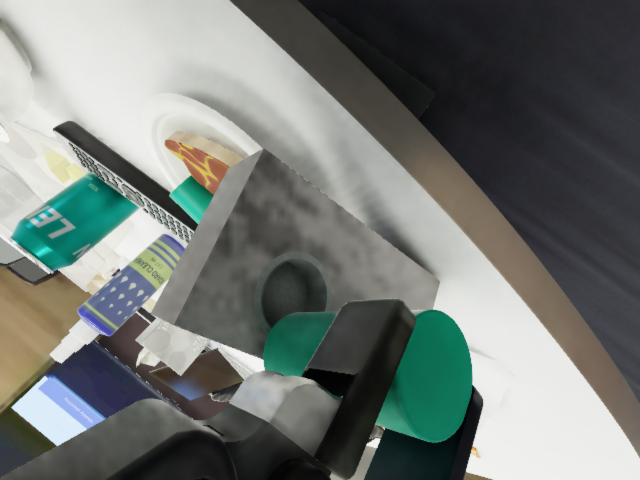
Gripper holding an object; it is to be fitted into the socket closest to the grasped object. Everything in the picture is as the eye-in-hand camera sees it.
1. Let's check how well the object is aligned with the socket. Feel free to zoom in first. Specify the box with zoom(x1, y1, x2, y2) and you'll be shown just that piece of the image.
zoom(190, 150, 520, 480)
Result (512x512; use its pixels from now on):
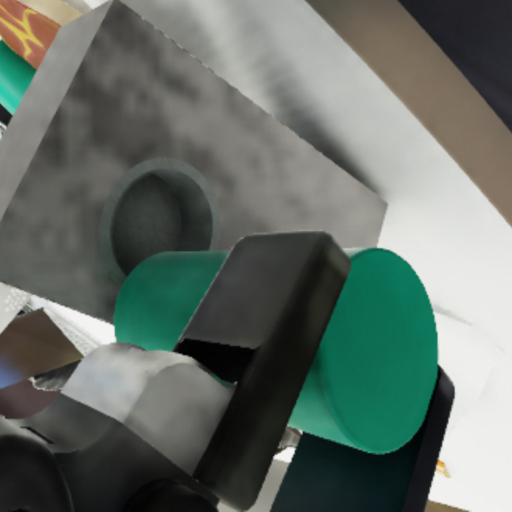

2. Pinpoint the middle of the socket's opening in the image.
[164, 228]

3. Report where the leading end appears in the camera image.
[168, 315]

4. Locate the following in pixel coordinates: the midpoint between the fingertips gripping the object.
[350, 304]

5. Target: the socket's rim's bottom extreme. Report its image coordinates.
[149, 289]

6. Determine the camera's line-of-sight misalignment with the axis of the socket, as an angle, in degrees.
33

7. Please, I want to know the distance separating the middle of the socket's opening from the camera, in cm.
14.5 cm

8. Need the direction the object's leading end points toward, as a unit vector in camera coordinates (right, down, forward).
[-0.60, 0.17, 0.78]

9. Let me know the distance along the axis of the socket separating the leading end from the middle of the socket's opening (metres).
0.010

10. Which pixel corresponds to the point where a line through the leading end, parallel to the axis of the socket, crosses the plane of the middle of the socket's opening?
[147, 307]

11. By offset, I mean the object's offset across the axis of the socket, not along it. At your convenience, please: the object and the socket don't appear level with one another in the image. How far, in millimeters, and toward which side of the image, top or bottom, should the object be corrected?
Toward the top, 20 mm

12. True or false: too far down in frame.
True

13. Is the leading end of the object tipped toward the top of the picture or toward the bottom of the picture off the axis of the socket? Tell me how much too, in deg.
6° down

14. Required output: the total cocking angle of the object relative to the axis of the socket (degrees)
7
